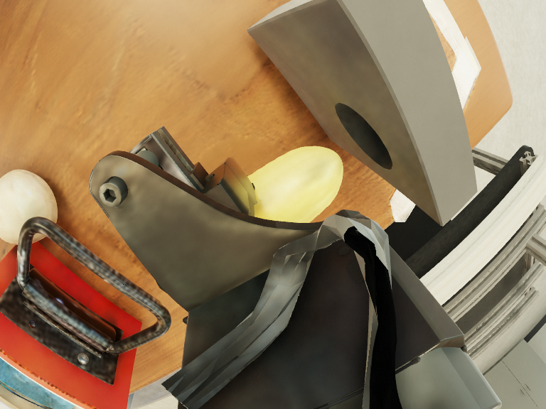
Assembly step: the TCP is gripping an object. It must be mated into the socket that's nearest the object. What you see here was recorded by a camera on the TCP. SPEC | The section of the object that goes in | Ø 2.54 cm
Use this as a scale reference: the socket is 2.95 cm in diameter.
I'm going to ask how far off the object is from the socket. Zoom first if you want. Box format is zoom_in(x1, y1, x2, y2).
zoom_in(230, 70, 430, 270)
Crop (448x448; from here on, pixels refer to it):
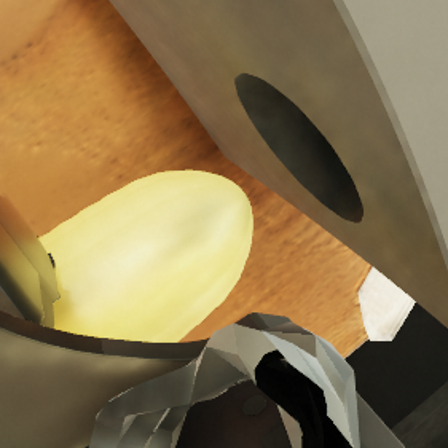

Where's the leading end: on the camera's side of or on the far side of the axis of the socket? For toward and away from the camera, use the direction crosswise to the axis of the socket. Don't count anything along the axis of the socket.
Far side

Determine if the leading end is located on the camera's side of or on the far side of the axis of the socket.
Far side
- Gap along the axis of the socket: 9 mm
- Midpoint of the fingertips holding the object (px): (29, 316)
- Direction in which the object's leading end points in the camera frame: [0.80, -0.59, -0.11]
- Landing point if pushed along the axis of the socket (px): (280, 161)
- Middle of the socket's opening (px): (298, 149)
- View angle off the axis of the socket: 75°

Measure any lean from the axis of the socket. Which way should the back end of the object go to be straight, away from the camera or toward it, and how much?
Away from the camera, 2 degrees.

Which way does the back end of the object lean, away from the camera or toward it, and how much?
Toward the camera, 2 degrees.
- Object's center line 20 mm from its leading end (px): (154, 259)
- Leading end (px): (243, 192)
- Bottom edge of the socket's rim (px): (357, 222)

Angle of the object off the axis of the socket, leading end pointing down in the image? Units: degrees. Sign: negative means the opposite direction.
3
